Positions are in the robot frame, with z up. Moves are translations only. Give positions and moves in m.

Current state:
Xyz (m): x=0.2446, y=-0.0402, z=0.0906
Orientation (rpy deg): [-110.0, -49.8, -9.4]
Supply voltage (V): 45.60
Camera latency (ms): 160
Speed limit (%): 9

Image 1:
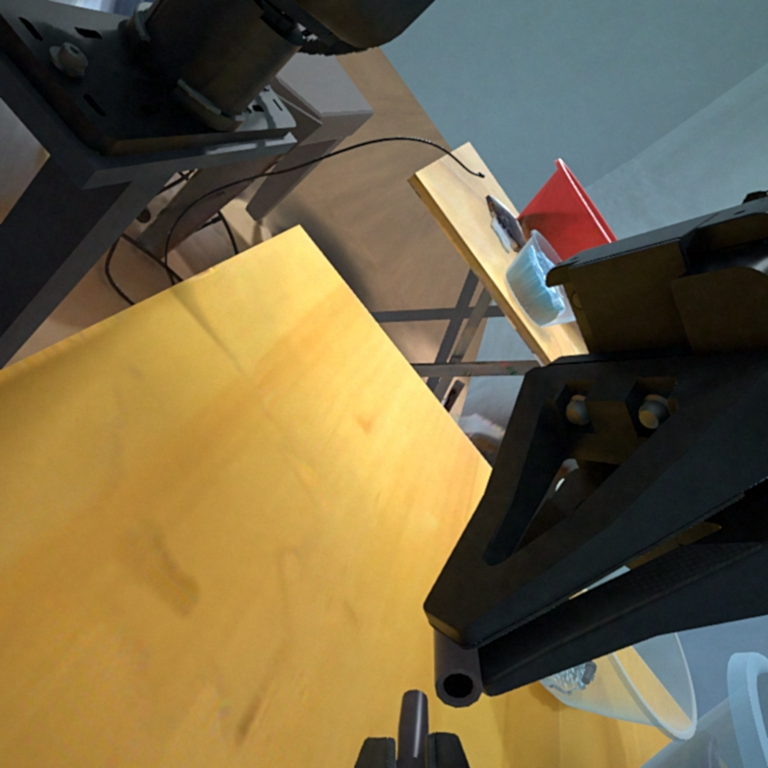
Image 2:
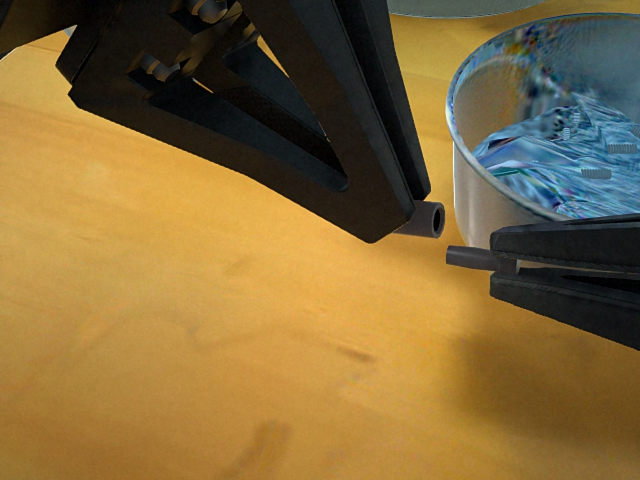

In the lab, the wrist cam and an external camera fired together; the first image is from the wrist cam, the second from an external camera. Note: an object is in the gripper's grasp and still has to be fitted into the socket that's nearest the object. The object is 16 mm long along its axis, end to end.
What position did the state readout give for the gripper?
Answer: x=0.2446, y=-0.0402, z=0.0906
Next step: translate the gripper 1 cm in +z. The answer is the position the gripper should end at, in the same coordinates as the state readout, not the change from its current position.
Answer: x=0.2446, y=-0.0402, z=0.1006
